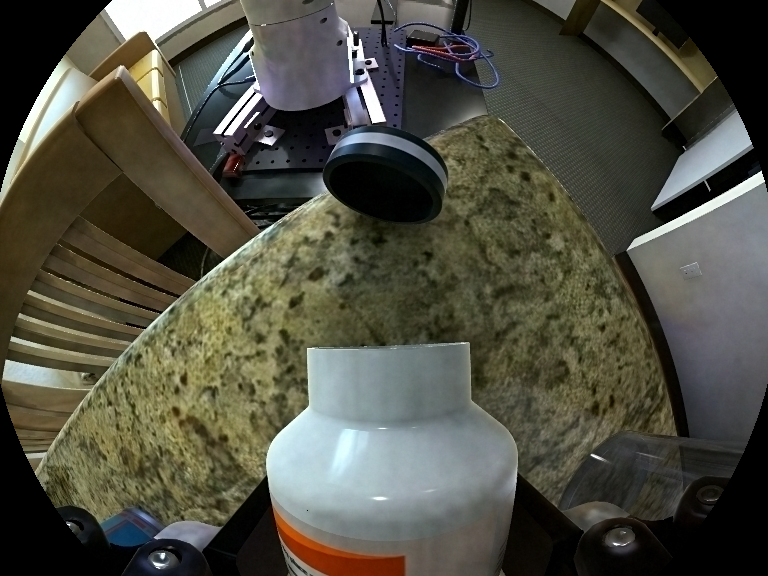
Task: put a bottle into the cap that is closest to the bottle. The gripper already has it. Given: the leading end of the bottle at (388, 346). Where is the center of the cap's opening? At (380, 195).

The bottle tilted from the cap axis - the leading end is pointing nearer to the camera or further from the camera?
further
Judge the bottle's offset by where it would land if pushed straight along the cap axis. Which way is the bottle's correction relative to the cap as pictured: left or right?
Left
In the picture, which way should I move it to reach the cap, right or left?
left
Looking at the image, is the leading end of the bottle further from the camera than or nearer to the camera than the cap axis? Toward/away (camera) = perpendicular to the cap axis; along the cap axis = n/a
nearer
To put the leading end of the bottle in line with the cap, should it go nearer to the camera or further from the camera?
further
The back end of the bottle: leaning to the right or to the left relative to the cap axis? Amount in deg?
right, 18 degrees
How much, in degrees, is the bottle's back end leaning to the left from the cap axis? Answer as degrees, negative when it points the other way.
-18
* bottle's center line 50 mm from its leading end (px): (394, 547)
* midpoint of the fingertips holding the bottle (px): (391, 498)
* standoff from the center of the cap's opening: 43.5 mm
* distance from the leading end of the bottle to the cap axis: 27.3 mm
